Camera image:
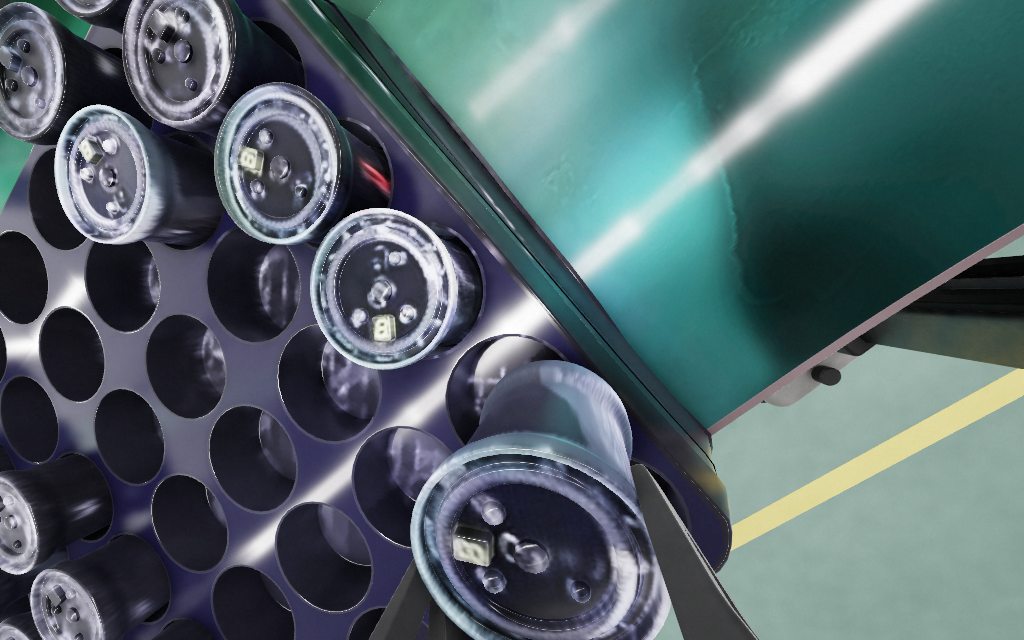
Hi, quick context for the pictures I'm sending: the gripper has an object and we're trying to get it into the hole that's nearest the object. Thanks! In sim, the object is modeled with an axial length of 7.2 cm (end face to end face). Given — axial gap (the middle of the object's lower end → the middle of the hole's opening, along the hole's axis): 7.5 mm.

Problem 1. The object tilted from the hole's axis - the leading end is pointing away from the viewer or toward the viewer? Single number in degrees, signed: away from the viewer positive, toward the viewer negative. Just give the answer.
-6
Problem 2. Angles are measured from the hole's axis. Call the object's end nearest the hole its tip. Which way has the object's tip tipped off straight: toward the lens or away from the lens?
Toward the lens, by 6°.
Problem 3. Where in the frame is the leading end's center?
[553, 426]
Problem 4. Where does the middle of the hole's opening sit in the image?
[511, 403]
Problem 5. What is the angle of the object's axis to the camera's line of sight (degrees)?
31 degrees
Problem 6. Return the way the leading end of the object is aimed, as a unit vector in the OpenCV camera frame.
[0.22, -0.19, 0.96]
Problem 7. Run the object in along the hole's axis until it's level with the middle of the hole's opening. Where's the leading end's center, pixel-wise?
[554, 420]
